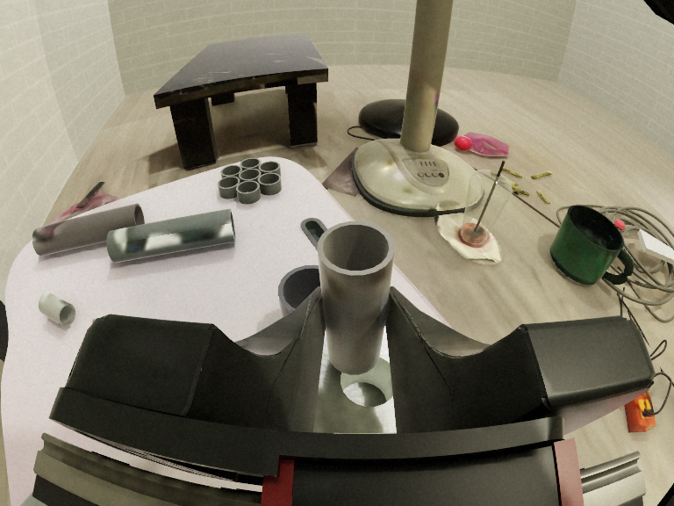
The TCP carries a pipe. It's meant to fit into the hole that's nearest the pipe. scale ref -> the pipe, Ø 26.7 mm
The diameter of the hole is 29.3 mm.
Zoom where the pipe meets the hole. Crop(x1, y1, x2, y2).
crop(250, 220, 480, 450)
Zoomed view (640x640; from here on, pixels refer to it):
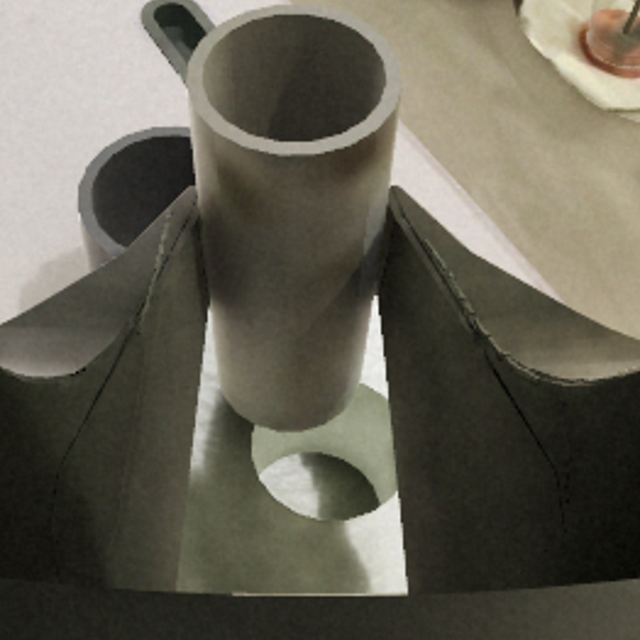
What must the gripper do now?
Swing the pipe's back end 3° right, pivoting on its leading end. Shift the pipe 11 mm right and 12 mm to the near side. Then slide it straight in.
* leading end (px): [289, 367]
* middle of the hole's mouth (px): [332, 446]
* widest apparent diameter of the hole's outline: 160 px
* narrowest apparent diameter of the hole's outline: 142 px
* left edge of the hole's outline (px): [252, 430]
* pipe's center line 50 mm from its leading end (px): [292, 202]
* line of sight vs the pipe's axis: 28°
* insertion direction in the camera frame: [-0.03, 0.71, 0.70]
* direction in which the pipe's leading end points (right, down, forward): [0.03, 0.70, 0.71]
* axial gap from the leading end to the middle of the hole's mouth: 4 mm
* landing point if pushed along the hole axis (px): [288, 377]
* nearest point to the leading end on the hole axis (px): [334, 436]
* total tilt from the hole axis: 4°
